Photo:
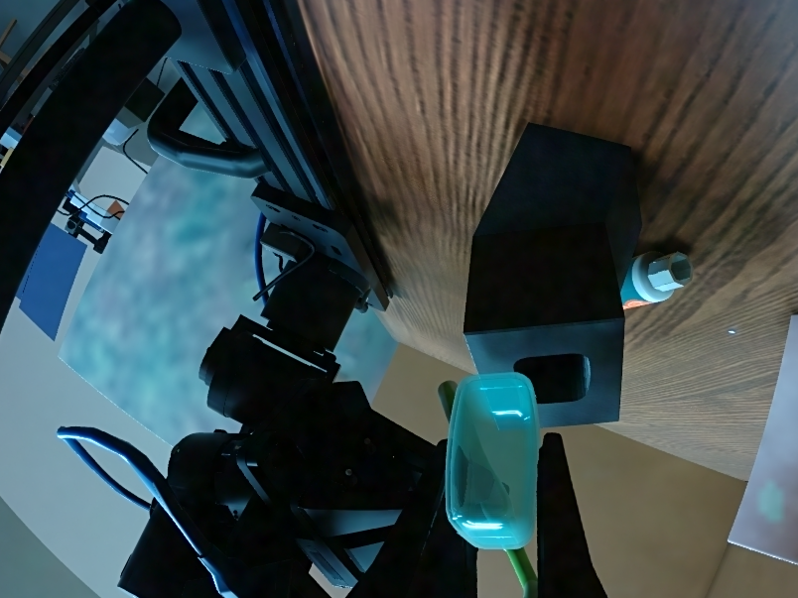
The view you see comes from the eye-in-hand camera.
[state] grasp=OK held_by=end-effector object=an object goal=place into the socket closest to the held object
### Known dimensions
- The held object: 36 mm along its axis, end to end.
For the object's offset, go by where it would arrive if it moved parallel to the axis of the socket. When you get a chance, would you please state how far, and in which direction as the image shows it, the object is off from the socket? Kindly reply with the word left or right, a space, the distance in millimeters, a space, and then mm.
left 13.4 mm
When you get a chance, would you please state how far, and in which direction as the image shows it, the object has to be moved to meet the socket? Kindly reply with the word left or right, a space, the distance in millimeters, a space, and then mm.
right 13.4 mm
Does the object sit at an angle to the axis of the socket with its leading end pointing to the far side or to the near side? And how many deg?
far side, 1 degree
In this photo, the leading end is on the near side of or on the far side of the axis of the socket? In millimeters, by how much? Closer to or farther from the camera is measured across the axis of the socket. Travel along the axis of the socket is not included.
near side, 11.4 mm
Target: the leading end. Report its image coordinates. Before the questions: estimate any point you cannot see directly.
(500, 393)
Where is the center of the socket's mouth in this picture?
(553, 380)
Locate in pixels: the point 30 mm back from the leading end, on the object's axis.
(494, 513)
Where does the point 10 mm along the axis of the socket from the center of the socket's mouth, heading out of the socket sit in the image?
(555, 412)
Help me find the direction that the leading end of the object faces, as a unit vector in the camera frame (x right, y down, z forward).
[0.05, -0.72, 0.69]
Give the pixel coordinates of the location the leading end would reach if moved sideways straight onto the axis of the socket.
(555, 416)
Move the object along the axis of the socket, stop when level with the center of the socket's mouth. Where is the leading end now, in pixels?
(502, 356)
